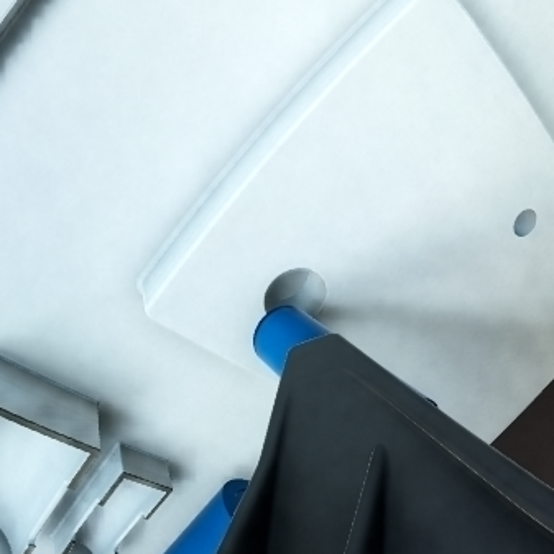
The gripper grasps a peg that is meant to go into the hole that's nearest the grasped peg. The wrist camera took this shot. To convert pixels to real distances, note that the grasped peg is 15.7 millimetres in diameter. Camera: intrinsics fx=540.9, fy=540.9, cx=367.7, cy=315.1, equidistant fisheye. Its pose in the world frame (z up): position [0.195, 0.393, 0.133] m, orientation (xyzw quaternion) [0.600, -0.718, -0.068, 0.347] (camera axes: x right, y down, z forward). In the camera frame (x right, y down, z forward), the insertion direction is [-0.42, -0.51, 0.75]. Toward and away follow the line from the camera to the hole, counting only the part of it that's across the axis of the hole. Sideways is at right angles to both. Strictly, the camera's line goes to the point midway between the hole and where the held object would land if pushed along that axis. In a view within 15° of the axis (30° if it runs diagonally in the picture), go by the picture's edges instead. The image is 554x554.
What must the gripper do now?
Swing the peg's back end 13.6° left and 2.4° farther from the camera, pivoting on its leading end. Shift the peg 7.9 mm right and 1.9 mm closer to the camera. Then push it straight in.
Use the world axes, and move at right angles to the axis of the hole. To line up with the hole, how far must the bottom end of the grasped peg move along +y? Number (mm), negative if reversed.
-7.0
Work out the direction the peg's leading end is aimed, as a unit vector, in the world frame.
[-0.11, 0.21, -0.97]
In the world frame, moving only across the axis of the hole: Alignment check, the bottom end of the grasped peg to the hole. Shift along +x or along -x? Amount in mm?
+x, 4.2 mm
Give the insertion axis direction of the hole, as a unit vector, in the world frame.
[0.00, 0.00, -1.00]
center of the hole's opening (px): (296, 298)
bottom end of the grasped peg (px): (280, 334)
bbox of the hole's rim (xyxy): [264, 268, 326, 326]
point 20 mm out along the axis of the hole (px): (323, 341)
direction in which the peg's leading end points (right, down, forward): [-0.59, -0.35, 0.72]
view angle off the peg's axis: 37.1°
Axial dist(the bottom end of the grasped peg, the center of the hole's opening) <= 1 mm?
no
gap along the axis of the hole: 7.6 mm
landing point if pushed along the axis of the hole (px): (272, 318)
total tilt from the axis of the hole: 13.8°
